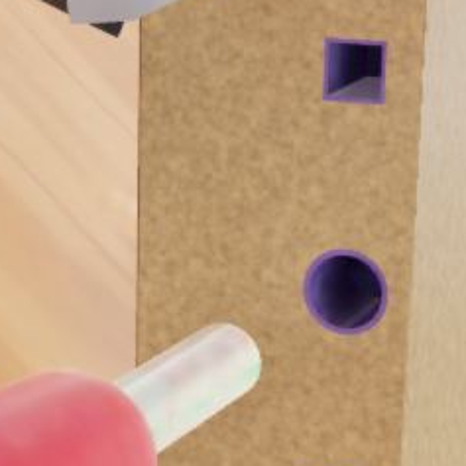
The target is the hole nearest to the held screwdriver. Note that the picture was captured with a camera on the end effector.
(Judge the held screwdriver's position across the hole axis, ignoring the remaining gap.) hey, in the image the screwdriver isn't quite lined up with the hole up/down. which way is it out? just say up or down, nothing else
up
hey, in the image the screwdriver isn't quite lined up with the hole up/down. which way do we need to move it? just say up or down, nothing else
down
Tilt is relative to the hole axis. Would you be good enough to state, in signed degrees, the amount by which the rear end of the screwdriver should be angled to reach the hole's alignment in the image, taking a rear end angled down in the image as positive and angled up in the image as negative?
+2°
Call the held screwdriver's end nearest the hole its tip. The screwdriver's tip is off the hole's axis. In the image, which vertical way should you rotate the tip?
Up
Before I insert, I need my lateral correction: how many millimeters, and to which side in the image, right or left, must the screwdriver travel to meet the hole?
1.1 mm, right
